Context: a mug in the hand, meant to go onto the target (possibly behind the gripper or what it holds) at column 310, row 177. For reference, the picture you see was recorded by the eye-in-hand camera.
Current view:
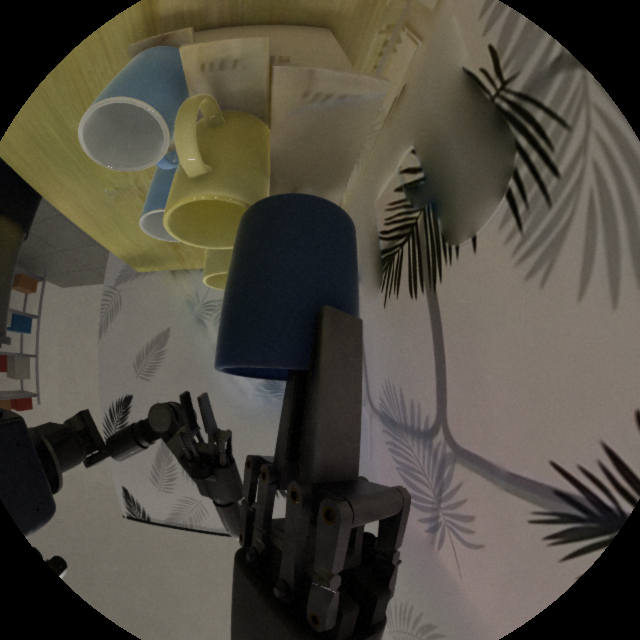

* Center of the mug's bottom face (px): (297, 232)
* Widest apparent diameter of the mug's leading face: 114 px
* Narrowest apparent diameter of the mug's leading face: 69 px
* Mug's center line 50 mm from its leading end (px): (291, 298)
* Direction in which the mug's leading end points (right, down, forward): [0.03, -0.95, 0.31]
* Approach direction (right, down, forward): [-0.04, -0.99, 0.15]
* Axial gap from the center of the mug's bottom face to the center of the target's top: 51 mm
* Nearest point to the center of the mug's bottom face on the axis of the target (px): (312, 232)
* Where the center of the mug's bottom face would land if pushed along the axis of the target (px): (297, 177)
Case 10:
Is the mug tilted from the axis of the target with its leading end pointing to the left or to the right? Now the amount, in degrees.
Right, 4°
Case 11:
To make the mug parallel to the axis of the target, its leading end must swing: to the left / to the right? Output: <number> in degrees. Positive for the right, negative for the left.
-4
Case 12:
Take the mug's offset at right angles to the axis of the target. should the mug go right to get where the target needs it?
yes
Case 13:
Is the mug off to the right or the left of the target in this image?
The left
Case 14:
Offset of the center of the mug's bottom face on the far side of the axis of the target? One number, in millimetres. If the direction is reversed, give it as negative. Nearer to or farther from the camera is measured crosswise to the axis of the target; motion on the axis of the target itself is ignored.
-1
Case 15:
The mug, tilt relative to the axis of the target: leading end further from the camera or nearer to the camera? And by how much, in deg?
Further, 9°
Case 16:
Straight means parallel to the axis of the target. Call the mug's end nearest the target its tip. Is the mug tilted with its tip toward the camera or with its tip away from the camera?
It's tilted 9° with its tip away from the camera.
